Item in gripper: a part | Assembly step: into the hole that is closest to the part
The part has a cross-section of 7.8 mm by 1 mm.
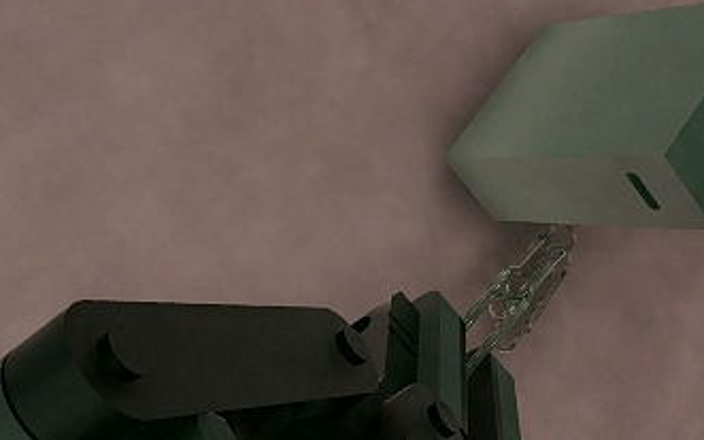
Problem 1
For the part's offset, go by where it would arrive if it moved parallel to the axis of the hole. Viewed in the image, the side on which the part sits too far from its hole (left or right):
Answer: Left

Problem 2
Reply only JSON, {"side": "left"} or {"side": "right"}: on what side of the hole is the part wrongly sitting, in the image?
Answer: {"side": "left"}

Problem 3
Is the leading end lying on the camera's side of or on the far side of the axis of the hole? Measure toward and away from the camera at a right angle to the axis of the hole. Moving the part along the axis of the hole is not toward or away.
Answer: Camera's side
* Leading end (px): [527, 273]
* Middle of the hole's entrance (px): [643, 191]
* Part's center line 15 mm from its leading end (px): [474, 338]
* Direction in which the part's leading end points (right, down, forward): [0.60, -0.71, 0.37]
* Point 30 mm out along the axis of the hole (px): [554, 322]
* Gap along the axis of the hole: 26.9 mm
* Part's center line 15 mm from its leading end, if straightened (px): [478, 343]
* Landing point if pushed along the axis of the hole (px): [610, 156]
